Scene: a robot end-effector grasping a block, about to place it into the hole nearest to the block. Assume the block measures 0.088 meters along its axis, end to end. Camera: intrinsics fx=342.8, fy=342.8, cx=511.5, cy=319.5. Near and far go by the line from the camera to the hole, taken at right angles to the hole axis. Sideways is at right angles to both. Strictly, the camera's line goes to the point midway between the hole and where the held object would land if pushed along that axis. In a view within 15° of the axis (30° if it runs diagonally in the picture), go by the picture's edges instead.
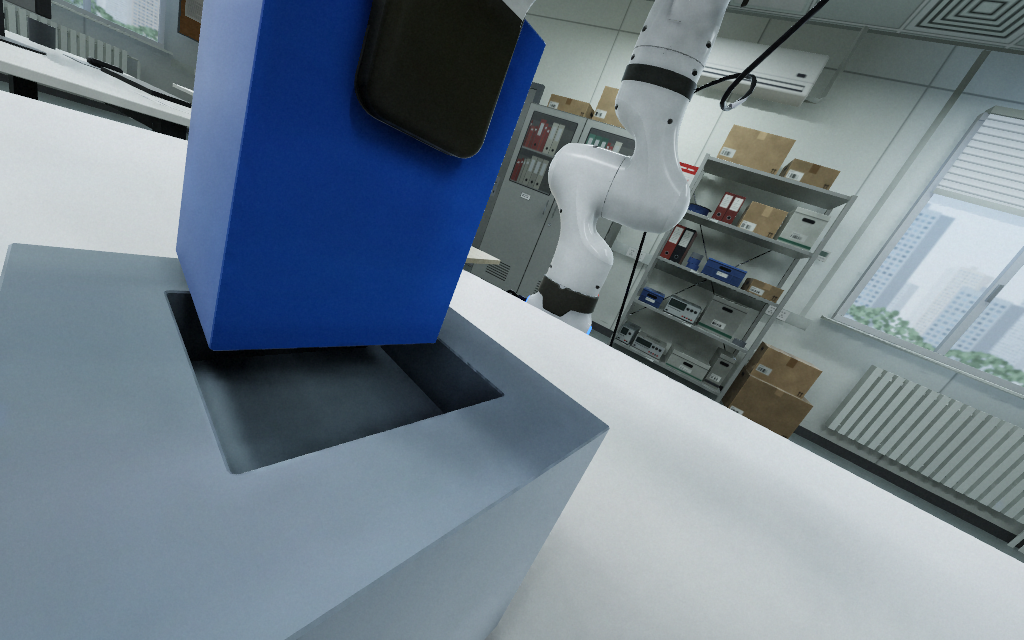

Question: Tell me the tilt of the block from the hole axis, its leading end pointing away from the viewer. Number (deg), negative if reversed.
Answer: 0

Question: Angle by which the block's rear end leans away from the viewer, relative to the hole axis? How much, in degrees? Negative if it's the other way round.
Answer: 0

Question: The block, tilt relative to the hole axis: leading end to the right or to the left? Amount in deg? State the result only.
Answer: Left, 1 degree

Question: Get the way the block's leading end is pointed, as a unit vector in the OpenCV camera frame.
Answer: [-0.38, 0.88, 0.28]

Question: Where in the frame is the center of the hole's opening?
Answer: (349, 347)

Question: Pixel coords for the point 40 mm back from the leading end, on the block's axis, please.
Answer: (354, 129)

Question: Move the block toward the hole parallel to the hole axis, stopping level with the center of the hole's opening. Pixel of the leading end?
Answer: (311, 306)

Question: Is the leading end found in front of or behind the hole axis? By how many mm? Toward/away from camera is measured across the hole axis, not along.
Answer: Behind, 17.0 mm

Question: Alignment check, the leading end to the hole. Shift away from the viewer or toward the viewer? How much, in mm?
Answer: Toward, 17.0 mm

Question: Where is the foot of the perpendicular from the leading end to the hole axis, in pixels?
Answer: (351, 339)

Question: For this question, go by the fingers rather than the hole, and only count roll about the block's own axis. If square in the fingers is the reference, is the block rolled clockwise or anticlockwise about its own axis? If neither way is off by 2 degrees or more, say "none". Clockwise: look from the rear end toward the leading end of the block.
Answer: none

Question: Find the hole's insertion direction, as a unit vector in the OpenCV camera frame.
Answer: [-0.37, 0.88, 0.30]

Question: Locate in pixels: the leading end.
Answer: (313, 300)

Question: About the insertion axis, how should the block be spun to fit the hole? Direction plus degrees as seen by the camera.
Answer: CCW 2°

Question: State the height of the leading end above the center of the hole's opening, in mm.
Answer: 1.9 mm

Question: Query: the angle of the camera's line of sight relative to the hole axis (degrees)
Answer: 61 degrees
